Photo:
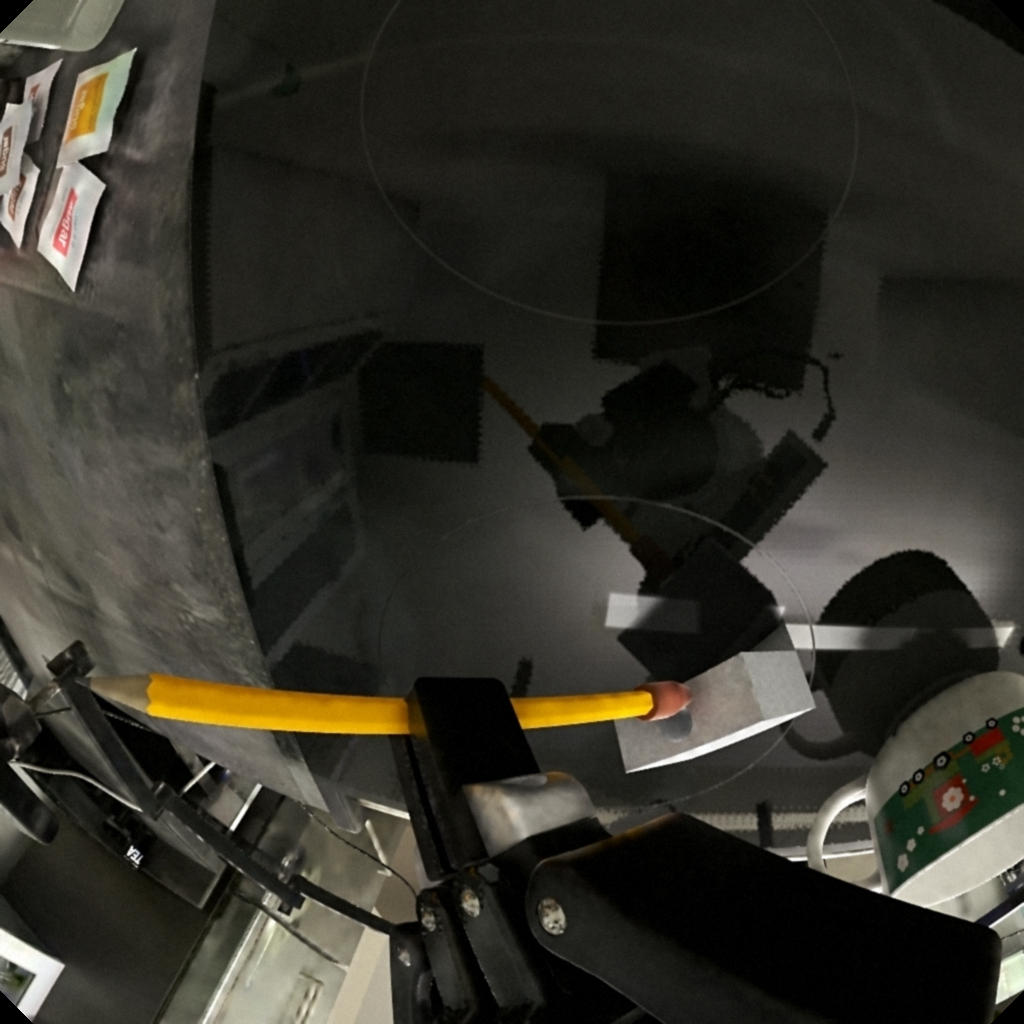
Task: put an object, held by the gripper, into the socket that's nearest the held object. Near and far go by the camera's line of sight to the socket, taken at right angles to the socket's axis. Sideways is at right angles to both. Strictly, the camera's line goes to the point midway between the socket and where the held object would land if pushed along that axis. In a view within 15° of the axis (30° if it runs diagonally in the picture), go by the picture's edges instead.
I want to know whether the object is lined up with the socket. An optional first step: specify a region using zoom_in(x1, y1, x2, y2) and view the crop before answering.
zoom_in(550, 580, 760, 790)
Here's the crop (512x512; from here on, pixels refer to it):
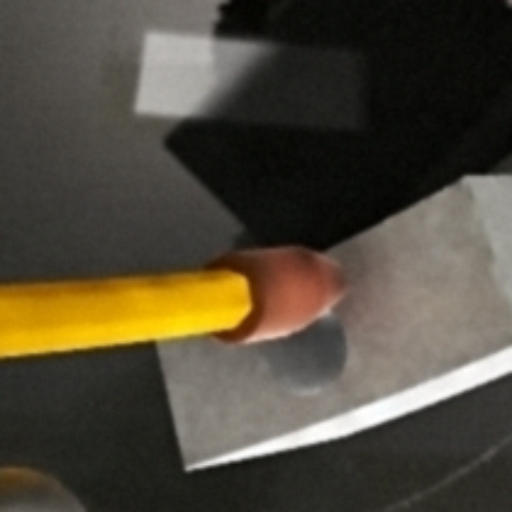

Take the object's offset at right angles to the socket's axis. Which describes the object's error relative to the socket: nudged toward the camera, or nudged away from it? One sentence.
It's nudged toward the camera.

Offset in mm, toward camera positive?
5.7 mm

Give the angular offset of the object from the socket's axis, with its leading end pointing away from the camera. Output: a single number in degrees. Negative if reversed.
5.4

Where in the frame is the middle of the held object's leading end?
(325, 285)

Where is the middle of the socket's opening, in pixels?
(306, 350)

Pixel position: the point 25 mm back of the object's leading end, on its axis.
(215, 300)

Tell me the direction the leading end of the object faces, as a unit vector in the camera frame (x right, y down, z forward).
[0.80, 0.21, 0.57]

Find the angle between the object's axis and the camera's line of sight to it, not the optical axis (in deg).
33.1

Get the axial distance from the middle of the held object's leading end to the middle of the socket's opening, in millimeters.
1.5

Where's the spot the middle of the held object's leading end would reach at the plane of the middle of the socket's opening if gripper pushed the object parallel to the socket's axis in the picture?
(332, 284)
